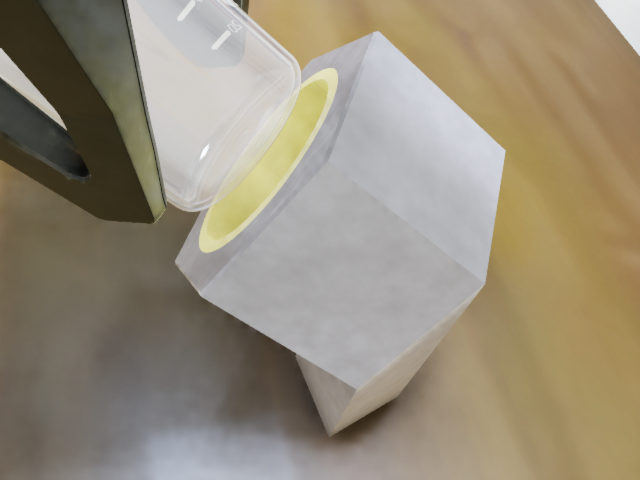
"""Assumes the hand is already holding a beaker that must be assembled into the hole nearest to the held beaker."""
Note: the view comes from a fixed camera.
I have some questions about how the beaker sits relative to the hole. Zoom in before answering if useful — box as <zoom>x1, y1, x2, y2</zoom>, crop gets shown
<zoom>50, 10, 370, 330</zoom>
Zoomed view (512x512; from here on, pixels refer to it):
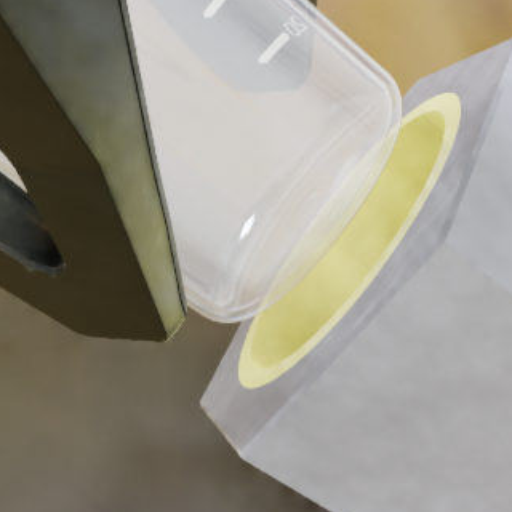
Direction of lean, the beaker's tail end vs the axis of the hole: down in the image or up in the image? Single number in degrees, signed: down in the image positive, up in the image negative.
-1
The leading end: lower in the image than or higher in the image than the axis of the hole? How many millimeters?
0.7 mm higher
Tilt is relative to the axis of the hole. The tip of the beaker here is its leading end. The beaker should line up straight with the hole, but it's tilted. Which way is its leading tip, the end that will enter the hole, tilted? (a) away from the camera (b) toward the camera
a
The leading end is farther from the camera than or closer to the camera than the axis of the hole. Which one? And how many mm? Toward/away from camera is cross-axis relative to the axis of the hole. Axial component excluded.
0.3 mm closer
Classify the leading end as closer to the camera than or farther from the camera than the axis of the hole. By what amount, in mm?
0.3 mm closer
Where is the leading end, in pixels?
[317, 212]
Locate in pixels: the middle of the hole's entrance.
[342, 237]
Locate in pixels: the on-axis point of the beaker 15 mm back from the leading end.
[227, 143]
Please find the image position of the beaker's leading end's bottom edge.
[233, 323]
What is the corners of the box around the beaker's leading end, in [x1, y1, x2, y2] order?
[232, 101, 410, 327]
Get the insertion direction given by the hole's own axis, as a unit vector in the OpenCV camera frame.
[0.75, 0.53, 0.38]
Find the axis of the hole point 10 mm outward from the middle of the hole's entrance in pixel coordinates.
[284, 194]
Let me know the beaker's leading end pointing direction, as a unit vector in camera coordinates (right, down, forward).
[0.73, 0.54, 0.43]
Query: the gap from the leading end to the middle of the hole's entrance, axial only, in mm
5.0
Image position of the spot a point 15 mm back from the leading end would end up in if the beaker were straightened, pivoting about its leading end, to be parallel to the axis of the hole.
[226, 144]
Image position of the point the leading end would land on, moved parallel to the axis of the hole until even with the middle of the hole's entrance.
[345, 233]
